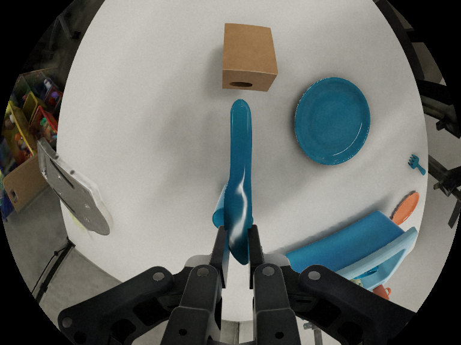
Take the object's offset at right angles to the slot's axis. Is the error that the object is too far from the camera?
No
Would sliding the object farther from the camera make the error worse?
No
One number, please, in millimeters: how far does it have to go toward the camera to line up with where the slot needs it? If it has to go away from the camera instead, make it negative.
-3.3 mm
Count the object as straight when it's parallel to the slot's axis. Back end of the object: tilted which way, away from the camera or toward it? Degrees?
Away from the camera, 5°
